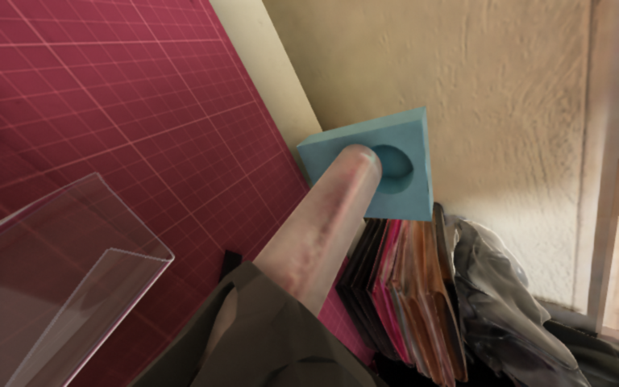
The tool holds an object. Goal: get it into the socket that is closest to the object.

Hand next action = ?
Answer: Shift the object 20.3 mm to the right and 5.2 mm nearer to the camera. Then guide it straight in.
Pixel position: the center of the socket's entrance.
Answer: (385, 171)
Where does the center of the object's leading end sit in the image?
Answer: (359, 167)
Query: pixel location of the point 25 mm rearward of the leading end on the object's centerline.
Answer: (349, 183)
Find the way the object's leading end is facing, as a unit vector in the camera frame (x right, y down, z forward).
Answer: [0.49, -0.60, 0.63]
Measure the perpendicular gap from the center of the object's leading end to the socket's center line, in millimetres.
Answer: 21.0 mm
